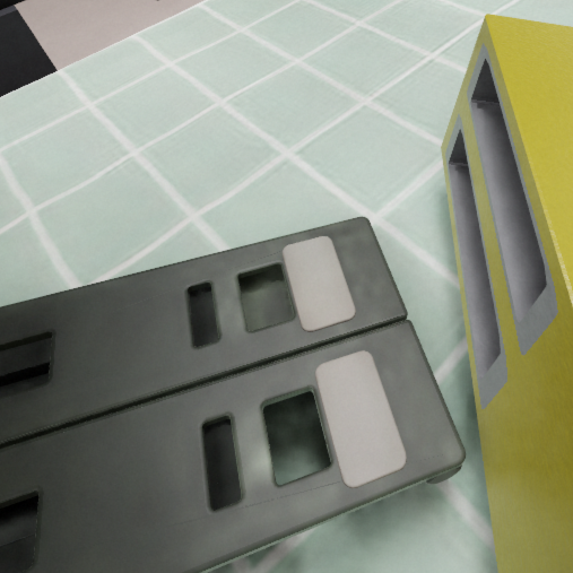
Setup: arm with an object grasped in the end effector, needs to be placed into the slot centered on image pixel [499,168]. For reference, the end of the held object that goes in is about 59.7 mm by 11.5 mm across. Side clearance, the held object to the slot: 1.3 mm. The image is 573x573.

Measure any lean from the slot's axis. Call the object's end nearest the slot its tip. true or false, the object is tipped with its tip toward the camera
false

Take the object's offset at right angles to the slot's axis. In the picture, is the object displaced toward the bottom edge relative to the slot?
Yes

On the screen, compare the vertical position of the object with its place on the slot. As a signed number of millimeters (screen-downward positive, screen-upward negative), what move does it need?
-35.1 mm

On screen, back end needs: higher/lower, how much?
Higher, 19.3°

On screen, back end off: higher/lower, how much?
Lower, 19.3°

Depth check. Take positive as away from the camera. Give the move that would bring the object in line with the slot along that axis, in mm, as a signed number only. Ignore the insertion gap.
-20.3

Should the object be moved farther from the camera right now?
No
